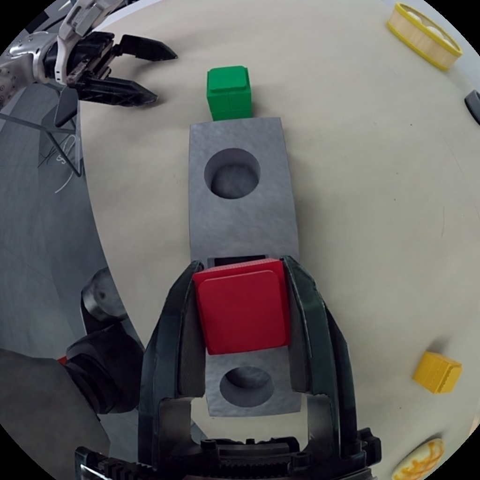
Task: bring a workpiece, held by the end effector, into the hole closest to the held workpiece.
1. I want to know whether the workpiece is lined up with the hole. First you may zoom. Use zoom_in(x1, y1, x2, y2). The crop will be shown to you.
zoom_in(190, 230, 310, 350)
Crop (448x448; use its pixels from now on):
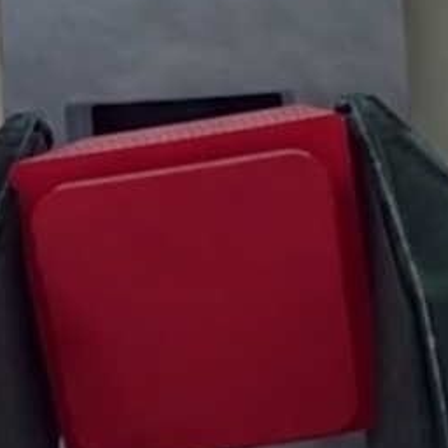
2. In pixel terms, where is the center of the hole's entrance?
[185, 211]
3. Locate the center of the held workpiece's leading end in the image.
[210, 232]
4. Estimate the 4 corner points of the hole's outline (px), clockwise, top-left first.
[64, 103], [293, 87], [307, 314], [81, 326]
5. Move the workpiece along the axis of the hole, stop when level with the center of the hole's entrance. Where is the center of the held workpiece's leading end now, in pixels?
[211, 229]
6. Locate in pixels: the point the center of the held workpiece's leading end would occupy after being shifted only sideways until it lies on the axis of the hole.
[185, 213]
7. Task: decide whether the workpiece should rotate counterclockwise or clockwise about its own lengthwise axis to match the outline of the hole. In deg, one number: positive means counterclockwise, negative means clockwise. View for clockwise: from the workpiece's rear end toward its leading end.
-5
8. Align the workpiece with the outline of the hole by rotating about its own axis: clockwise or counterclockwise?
clockwise
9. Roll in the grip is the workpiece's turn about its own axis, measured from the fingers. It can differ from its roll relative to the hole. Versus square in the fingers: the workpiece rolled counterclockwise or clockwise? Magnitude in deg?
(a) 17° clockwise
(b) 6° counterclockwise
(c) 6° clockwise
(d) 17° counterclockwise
b
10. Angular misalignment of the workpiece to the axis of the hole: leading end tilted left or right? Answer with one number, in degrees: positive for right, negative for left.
1
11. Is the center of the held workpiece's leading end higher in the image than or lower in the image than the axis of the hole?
lower
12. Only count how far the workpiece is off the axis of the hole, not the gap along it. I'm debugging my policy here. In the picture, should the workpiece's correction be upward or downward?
Upward
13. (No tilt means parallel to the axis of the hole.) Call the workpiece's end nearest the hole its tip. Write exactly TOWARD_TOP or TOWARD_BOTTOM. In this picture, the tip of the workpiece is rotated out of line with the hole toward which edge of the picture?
TOWARD_TOP
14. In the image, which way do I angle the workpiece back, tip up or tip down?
Tip down
